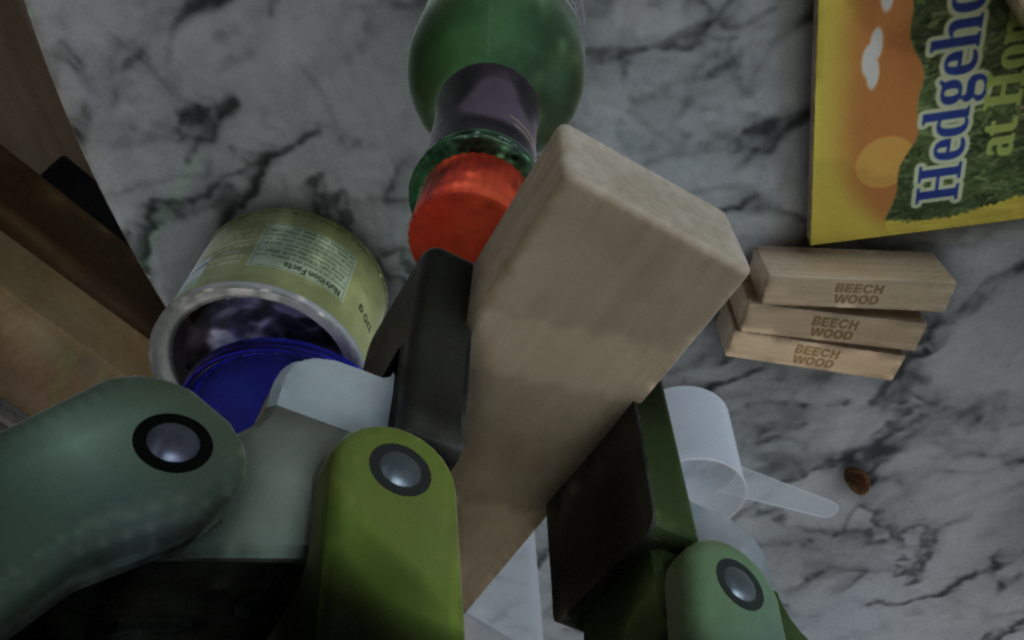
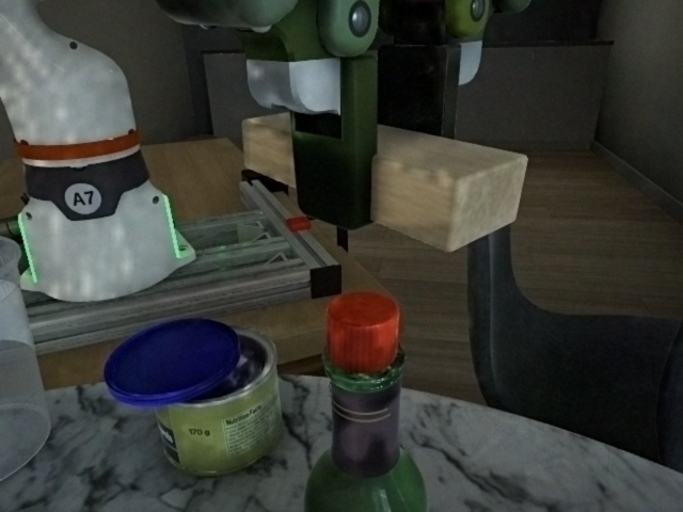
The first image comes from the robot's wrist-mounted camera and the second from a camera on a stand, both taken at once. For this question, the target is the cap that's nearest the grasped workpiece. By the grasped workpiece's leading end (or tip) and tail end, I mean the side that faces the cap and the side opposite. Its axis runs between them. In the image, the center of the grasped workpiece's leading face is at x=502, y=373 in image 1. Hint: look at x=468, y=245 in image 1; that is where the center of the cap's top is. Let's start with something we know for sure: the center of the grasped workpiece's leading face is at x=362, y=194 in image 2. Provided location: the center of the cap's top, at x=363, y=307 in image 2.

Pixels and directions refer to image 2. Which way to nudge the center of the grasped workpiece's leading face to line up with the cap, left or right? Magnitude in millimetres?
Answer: 0 mm

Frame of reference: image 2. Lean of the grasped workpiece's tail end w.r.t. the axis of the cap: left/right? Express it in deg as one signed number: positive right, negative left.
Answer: 1

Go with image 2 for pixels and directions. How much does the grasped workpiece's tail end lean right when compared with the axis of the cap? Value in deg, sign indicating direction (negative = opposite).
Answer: 1

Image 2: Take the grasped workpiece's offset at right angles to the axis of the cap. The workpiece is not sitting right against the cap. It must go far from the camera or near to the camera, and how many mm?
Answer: Far from the camera, by 8 mm.

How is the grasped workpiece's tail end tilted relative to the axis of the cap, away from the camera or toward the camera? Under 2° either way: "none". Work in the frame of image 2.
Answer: toward

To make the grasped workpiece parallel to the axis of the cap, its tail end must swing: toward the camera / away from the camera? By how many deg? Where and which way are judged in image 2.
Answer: away, 3°
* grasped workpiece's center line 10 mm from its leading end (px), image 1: x=501, y=418
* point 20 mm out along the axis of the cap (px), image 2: x=362, y=249
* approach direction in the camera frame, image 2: [0.03, 0.91, 0.42]
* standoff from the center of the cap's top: 40 mm
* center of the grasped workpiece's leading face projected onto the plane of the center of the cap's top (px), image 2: x=363, y=321
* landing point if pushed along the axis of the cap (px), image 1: x=512, y=234

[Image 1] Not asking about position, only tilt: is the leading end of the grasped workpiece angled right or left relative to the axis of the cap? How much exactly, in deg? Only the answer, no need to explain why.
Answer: left, 2°

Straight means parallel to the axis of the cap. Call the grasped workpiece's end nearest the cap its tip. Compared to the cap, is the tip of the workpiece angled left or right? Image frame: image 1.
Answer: Left.
